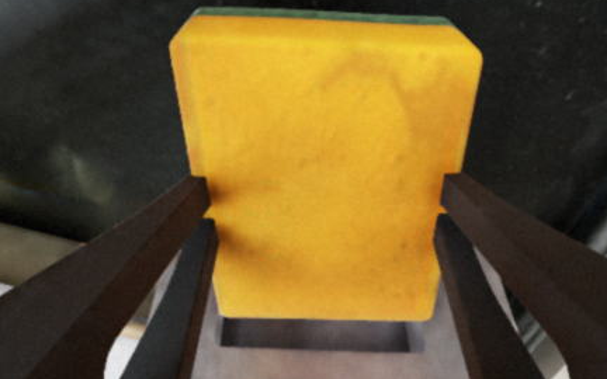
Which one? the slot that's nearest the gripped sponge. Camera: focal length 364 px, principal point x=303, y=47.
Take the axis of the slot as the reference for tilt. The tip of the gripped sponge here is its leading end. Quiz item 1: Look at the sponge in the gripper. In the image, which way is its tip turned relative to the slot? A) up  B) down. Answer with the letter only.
B
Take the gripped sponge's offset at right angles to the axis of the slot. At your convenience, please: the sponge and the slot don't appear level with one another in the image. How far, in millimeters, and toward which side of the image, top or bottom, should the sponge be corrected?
Toward the bottom, 4 mm
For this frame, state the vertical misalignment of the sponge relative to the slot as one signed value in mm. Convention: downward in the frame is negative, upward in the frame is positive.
+4 mm
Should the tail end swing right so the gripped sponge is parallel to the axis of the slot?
yes
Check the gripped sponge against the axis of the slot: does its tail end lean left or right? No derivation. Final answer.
left
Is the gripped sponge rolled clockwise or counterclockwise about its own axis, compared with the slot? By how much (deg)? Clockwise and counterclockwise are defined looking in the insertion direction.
clockwise, 1 deg
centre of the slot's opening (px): x=319, y=308
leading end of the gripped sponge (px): x=323, y=289
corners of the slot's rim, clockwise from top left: x=224, y=268, x=412, y=276, x=426, y=354, x=211, y=346
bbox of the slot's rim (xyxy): [211, 268, 426, 354]
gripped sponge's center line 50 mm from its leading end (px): x=325, y=187
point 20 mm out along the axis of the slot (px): x=325, y=292
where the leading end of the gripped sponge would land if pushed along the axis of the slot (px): x=321, y=295
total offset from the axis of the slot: 4 mm
